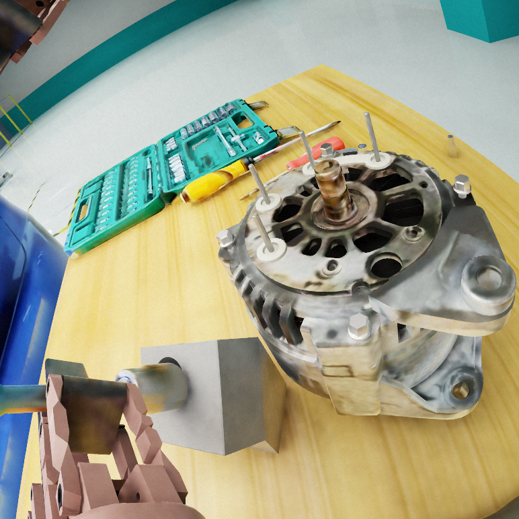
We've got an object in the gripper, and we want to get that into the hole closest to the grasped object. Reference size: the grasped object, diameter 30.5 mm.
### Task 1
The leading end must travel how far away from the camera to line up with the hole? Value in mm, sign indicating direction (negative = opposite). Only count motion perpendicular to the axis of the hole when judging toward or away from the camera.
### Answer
6.3
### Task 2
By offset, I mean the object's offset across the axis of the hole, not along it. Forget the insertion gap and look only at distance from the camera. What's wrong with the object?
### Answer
Too close to the camera.
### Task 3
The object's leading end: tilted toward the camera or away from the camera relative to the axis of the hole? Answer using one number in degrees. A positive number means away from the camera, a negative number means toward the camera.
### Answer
4
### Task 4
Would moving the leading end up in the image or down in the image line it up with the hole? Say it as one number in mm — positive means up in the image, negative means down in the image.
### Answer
3.9
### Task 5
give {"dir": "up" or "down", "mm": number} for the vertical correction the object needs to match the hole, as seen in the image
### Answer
{"dir": "up", "mm": 3.9}
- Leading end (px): (171, 386)
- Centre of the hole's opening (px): (169, 380)
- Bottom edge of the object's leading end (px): (174, 409)
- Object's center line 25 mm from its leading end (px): (140, 390)
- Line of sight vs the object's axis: 48 deg
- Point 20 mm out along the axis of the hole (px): (144, 383)
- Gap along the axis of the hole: 3.7 mm
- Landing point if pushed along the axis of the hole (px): (175, 385)
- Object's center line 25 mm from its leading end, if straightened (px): (138, 390)
